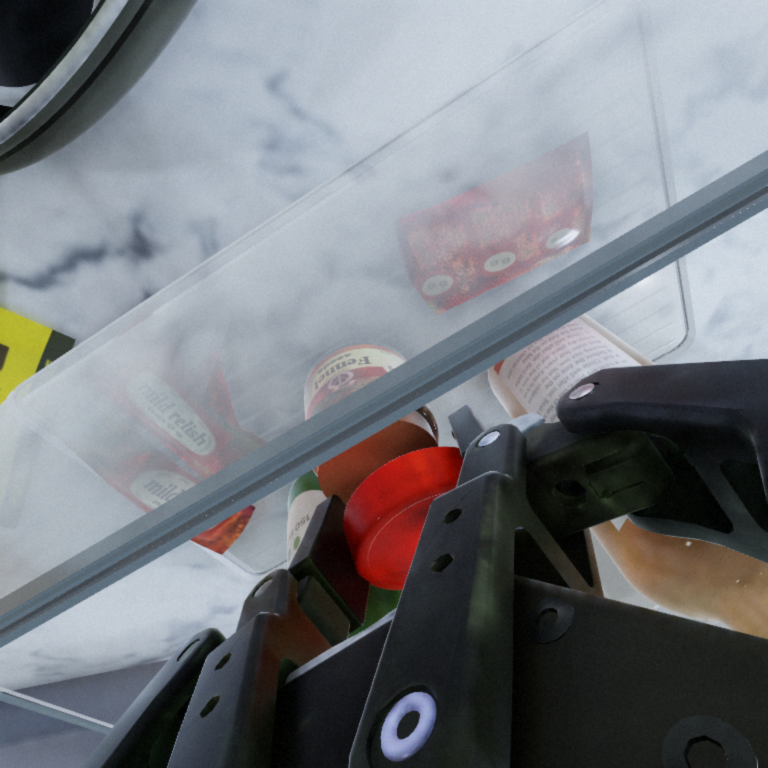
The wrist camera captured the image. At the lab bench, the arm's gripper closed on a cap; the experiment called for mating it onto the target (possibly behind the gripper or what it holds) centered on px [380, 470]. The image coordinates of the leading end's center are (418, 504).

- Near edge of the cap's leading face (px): (405, 453)
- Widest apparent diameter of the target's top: 126 px
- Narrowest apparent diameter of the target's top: 92 px
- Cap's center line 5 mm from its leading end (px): (424, 517)
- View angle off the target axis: 44°
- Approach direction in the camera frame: [-0.18, -0.52, 0.83]
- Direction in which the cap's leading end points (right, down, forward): [-0.30, -0.56, 0.77]
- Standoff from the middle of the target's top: 16.8 mm
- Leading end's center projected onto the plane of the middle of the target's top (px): (405, 464)
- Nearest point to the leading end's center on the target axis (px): (391, 510)
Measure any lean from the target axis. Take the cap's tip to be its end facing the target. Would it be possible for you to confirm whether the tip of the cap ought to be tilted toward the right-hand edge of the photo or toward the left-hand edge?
It ought to be tilted toward the right-hand edge.
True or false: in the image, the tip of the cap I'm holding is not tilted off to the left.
False
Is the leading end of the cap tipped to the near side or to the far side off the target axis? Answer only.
Near side
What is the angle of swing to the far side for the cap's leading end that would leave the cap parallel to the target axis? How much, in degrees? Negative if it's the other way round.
5
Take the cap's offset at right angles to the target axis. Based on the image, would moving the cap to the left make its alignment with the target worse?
No
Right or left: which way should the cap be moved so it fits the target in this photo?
left
